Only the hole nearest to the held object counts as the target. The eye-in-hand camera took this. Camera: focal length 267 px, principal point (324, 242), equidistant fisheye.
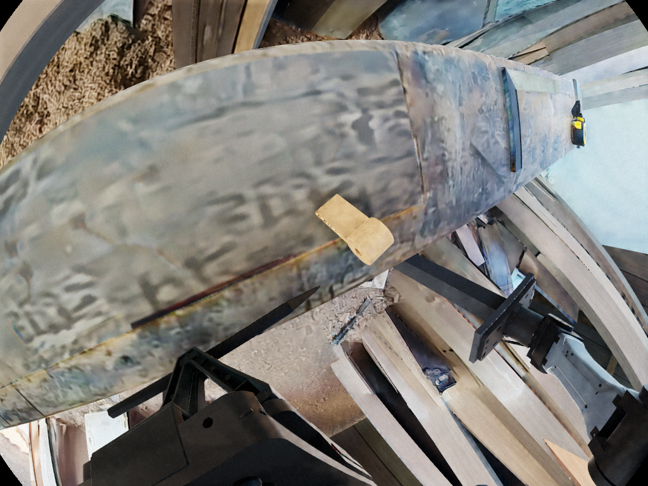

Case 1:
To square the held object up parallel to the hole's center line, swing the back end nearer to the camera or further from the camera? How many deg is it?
8.2° further

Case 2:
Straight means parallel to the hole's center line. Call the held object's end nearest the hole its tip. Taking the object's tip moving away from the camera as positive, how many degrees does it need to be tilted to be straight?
-8.2°

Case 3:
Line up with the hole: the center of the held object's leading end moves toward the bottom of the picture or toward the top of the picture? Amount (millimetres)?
0 mm

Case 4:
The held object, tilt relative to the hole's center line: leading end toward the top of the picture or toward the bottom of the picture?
Down

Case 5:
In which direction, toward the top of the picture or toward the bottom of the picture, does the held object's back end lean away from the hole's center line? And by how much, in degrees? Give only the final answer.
8.0° up

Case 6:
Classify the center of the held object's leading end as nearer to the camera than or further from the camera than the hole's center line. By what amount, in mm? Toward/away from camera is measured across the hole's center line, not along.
Hard to tell from this view: somewhere between 4 mm nearer and 7 mm further. A closer look or another angle would help.
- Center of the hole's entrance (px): (358, 252)
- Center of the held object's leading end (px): (320, 286)
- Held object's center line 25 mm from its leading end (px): (282, 311)
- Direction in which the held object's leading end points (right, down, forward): [0.81, -0.51, 0.29]
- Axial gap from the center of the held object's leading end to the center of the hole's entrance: 29 mm
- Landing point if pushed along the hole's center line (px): (357, 251)
